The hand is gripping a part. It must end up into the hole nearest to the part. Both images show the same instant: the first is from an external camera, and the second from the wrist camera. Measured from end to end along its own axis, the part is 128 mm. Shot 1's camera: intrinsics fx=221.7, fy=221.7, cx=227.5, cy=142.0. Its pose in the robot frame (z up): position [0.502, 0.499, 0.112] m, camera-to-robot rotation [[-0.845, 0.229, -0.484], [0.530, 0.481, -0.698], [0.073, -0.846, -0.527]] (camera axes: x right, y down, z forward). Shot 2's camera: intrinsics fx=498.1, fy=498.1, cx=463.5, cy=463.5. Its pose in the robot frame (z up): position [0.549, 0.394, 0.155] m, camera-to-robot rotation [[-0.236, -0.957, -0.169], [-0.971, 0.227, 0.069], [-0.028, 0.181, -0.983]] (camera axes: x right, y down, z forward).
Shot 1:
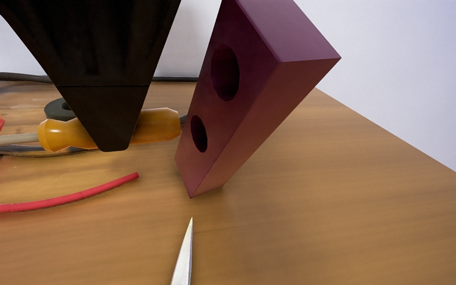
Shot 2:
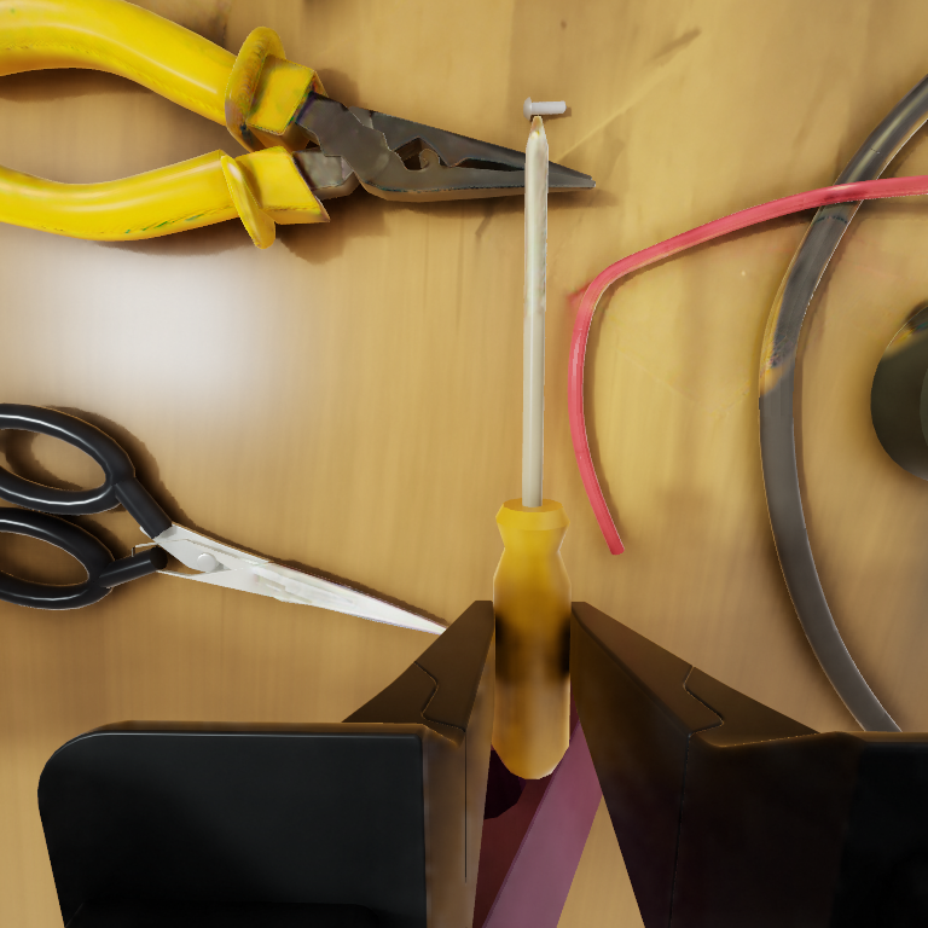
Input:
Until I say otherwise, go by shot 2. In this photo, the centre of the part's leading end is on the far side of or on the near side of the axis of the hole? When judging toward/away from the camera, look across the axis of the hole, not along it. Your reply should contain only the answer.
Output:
Near side
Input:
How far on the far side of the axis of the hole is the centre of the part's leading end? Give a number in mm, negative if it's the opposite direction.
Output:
-3.4
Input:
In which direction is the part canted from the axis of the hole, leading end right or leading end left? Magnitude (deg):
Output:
Left, 13 degrees
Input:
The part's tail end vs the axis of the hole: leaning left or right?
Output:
Right
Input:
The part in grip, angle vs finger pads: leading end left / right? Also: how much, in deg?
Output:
0 degrees
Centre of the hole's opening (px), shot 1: (198, 134)
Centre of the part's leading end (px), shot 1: (180, 123)
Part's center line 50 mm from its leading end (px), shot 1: (66, 134)
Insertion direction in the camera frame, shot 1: [0.84, -0.23, 0.48]
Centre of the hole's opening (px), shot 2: (484, 782)
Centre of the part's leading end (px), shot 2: (528, 761)
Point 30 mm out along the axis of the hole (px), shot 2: (452, 664)
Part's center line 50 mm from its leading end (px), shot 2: (532, 543)
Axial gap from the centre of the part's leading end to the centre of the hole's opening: 4.8 mm
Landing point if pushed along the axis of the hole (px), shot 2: (533, 780)
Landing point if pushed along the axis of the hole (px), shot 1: (189, 121)
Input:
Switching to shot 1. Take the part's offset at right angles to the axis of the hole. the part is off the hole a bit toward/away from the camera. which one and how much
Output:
away, 8.6 mm
